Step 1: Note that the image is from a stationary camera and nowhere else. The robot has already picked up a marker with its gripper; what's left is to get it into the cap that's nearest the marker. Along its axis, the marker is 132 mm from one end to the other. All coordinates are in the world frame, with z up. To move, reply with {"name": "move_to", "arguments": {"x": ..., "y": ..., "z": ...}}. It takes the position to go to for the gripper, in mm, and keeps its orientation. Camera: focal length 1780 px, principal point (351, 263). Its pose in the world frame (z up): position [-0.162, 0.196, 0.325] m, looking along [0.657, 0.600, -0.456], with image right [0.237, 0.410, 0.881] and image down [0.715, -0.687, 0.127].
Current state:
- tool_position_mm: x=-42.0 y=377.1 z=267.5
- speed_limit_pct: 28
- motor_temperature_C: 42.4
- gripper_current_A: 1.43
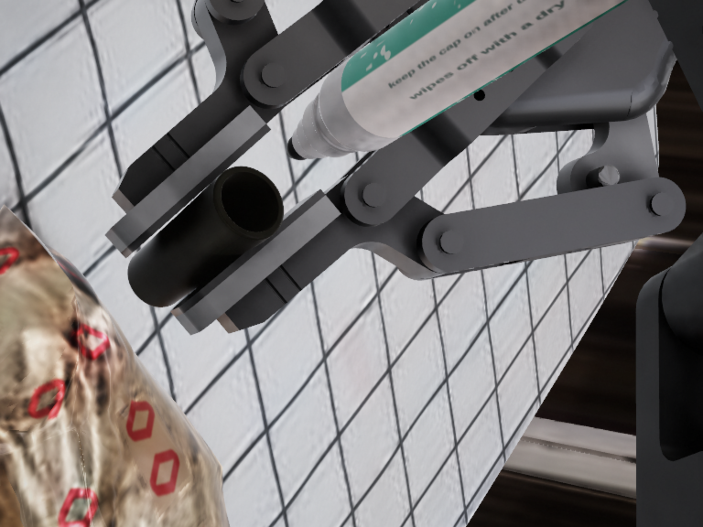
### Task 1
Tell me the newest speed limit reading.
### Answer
28%
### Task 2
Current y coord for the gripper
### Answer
377.1 mm
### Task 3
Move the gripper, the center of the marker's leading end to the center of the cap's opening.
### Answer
{"name": "move_to", "arguments": {"x": -21.6, "y": 383.4, "z": 249.2}}
